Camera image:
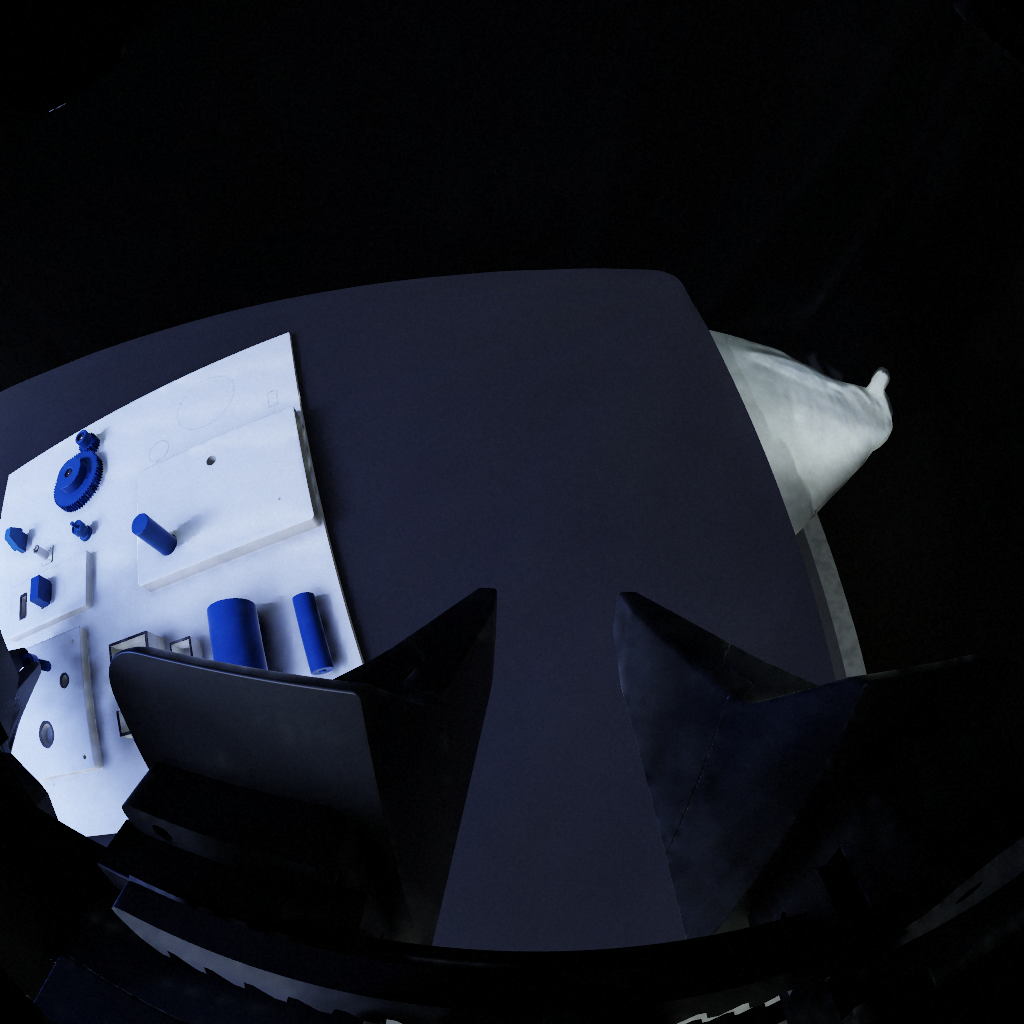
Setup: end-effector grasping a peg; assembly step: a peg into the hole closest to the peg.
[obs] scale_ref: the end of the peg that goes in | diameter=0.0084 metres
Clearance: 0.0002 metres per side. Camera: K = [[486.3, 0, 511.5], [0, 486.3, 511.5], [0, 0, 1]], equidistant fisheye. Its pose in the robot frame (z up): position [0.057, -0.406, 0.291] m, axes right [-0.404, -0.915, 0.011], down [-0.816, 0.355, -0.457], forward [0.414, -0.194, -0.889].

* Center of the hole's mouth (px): (64,680)
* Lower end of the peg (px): (47,666)
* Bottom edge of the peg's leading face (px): (46,671)
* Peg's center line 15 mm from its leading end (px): (37,664)
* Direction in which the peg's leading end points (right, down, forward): [-0.30, 0.37, 0.88]
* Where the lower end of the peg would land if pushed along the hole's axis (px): (61,670)
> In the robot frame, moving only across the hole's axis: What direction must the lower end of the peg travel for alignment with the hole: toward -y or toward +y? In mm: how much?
-y, 3 mm
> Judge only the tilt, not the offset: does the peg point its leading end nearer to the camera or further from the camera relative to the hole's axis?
Further
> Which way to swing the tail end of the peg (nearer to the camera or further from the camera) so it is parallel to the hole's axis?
Further
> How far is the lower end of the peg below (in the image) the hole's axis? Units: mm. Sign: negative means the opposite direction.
-7
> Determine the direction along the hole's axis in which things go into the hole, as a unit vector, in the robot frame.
[0.00, 0.00, -1.00]
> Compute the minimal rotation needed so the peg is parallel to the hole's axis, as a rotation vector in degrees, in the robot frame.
[-14, 11, 0]
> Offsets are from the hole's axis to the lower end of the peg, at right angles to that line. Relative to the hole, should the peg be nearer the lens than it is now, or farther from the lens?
Nearer
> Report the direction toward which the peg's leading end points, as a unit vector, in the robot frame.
[0.19, 0.23, -0.95]
